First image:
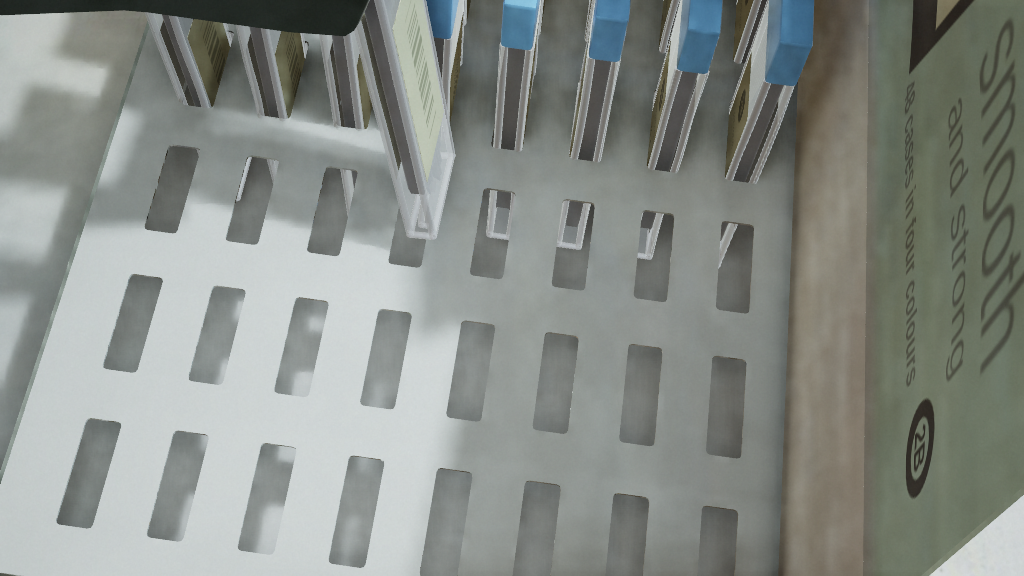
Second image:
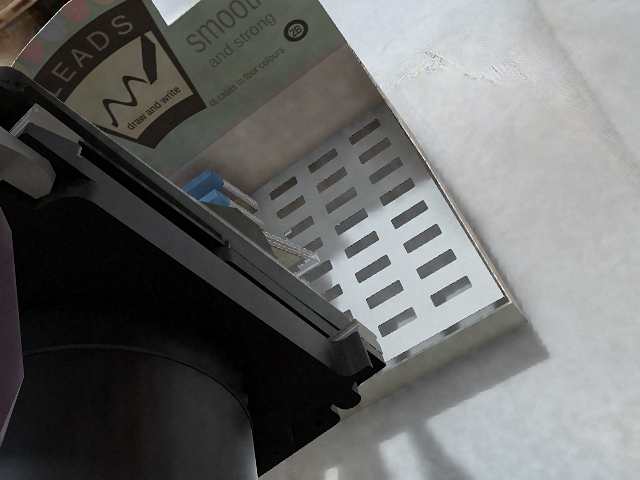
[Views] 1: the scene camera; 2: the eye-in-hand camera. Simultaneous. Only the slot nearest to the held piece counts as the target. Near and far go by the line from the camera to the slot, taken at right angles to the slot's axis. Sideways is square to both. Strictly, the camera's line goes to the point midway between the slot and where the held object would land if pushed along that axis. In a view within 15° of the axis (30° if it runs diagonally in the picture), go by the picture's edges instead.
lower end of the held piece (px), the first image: [431, 196]
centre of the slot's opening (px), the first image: [412, 221]
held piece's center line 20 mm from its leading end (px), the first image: [415, 123]
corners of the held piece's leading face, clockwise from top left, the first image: [426, 152], [456, 155], [437, 242], [406, 239]
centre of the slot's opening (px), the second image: [316, 273]
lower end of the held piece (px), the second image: [304, 267]
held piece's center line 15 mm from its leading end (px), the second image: [287, 261]
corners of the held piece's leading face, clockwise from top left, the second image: [287, 272], [317, 253], [321, 262], [291, 281]
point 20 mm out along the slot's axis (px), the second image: [294, 259]
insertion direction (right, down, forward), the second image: [0.50, 0.36, 0.79]
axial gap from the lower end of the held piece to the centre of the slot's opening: 0.52 cm
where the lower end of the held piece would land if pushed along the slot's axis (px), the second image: [310, 270]
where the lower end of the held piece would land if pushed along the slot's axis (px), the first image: [432, 211]
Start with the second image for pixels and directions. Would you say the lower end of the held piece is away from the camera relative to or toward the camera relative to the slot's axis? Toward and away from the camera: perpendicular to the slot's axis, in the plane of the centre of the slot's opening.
away
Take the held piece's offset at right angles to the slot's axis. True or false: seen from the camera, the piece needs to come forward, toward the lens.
True
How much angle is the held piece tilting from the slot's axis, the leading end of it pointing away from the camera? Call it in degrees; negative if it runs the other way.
+5
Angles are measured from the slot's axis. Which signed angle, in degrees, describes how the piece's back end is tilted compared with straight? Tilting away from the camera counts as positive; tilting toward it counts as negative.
-5°
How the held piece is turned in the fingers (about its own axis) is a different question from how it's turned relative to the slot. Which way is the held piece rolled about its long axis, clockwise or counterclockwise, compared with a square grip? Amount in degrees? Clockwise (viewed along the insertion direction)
clockwise, 7°
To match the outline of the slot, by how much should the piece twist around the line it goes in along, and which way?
Anticlockwise, 2°.
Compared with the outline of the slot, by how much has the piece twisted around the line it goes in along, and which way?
Clockwise, 2°.
